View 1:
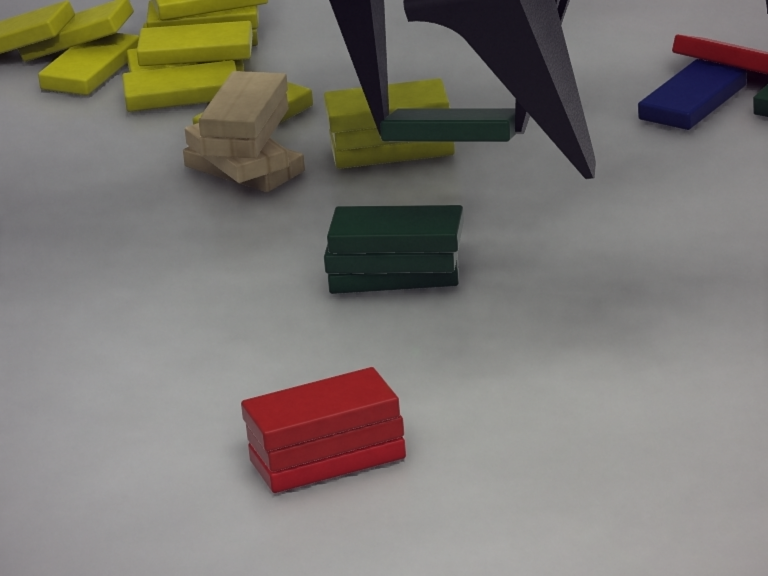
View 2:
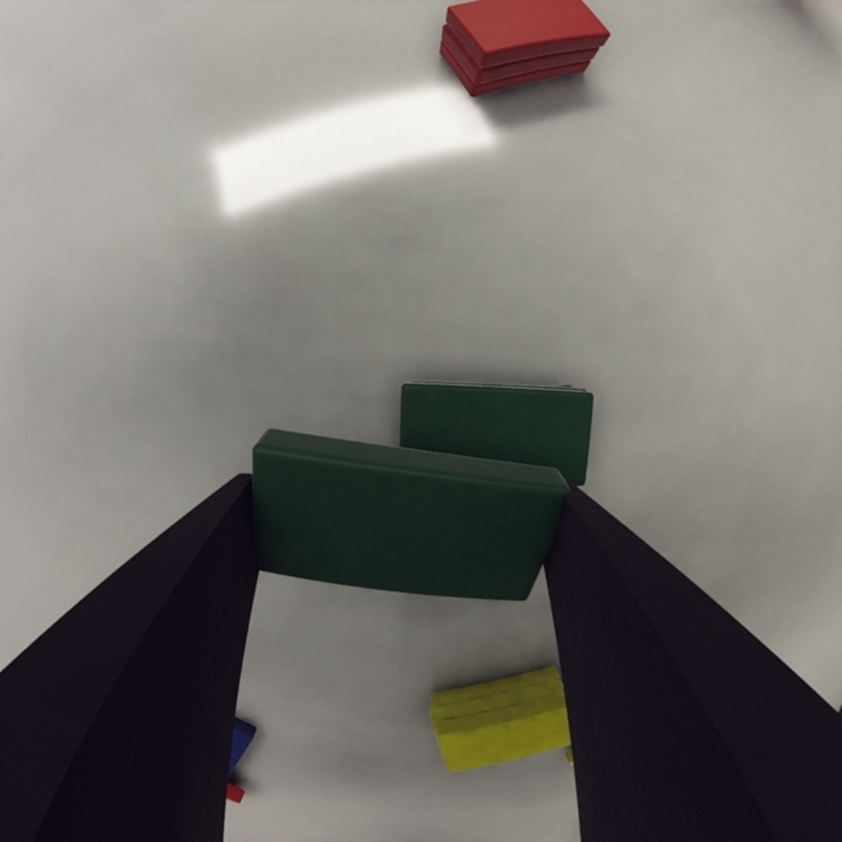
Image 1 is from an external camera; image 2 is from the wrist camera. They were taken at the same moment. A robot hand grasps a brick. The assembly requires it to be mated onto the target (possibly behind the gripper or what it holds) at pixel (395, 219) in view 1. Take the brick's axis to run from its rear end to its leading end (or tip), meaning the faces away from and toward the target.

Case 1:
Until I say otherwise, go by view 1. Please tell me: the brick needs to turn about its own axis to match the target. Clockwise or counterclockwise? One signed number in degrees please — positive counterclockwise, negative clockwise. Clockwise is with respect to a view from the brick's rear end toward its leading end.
7

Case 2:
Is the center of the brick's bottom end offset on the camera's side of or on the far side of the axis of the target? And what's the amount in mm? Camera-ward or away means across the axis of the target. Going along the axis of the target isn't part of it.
Far side, 4 mm

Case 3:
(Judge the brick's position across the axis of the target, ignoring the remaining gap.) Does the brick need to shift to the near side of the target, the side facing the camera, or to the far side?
near

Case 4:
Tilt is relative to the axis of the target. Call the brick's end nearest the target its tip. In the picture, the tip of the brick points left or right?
left

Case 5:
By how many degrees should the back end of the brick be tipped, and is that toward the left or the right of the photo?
2°, toward the left.

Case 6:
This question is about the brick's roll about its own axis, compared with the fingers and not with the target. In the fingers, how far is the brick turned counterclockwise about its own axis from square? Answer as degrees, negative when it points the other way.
-7

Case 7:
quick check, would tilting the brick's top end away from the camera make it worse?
yes

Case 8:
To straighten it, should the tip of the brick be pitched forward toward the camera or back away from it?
The tip should be pitched back away from the camera.
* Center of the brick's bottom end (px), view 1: [452, 135]
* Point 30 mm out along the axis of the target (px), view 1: [388, 135]
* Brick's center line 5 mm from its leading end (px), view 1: [451, 120]
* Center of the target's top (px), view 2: [500, 438]
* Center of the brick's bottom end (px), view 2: [404, 511]
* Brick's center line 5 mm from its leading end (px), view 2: [404, 531]
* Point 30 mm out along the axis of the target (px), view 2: [546, 473]
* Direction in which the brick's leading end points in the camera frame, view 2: [-0.03, -0.37, 0.93]
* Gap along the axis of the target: 26 mm
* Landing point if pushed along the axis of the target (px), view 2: [405, 468]
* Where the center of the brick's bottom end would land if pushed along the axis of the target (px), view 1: [457, 208]
